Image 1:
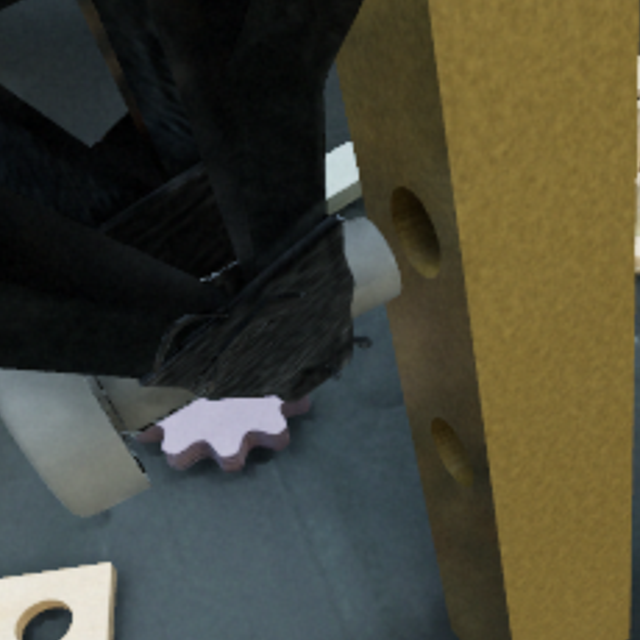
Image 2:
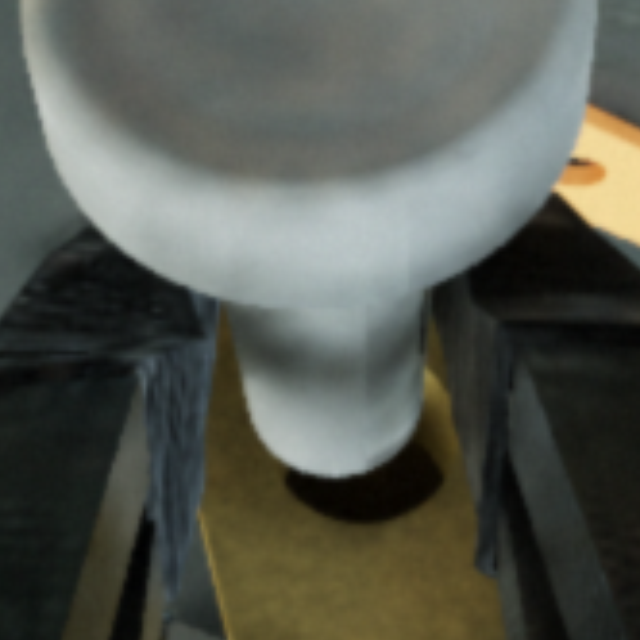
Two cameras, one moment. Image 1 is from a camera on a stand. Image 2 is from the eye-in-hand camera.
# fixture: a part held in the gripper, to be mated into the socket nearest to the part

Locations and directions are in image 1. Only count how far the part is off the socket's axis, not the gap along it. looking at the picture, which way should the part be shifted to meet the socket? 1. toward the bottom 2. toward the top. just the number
2

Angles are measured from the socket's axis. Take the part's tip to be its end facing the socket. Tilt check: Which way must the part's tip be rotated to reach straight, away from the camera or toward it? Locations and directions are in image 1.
The tip must be rotated 2° away from the camera.

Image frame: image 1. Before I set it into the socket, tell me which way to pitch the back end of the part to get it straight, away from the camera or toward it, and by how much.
Toward the camera by 2°

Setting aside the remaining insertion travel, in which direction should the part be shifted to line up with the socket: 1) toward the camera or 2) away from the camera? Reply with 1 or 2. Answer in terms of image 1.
2

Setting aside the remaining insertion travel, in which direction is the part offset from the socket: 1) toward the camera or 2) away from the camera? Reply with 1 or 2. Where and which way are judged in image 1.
1

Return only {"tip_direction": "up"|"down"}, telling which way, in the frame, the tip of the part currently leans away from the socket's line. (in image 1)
{"tip_direction": "up"}
